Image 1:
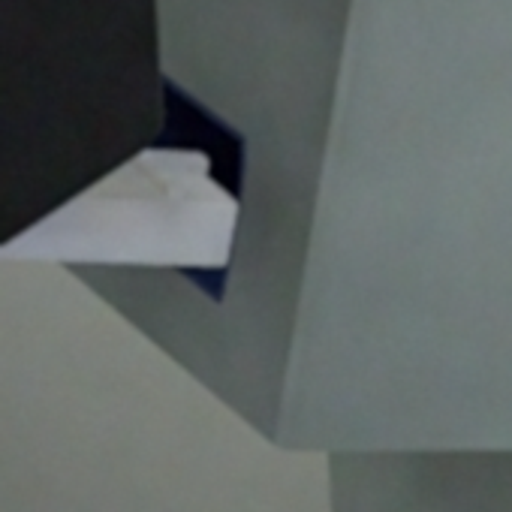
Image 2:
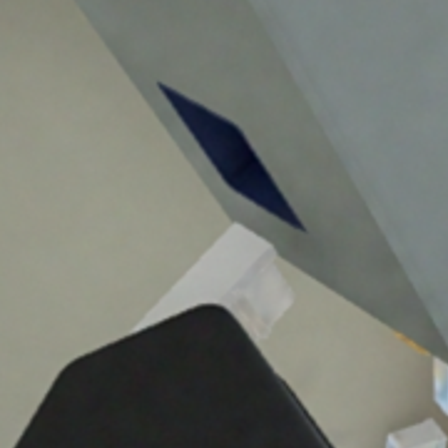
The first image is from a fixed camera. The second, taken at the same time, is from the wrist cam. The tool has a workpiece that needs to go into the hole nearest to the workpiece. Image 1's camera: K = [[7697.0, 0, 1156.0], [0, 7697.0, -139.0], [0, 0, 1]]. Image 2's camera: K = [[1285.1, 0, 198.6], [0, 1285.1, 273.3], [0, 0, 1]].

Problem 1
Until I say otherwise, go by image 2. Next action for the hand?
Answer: Move the workpiece 8 mm left and 5 mm closer to the camera. Then guide it straight in.
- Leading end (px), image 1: (218, 209)
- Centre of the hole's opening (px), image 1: (190, 187)
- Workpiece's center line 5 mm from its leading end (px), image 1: (142, 207)
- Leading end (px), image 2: (271, 259)
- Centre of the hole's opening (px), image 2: (232, 159)
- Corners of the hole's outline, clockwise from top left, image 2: (159, 85), (237, 128), (304, 231), (228, 185)
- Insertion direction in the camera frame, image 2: [0.68, -0.72, 0.15]
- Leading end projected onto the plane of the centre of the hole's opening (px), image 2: (292, 236)
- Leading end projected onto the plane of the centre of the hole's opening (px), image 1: (256, 210)
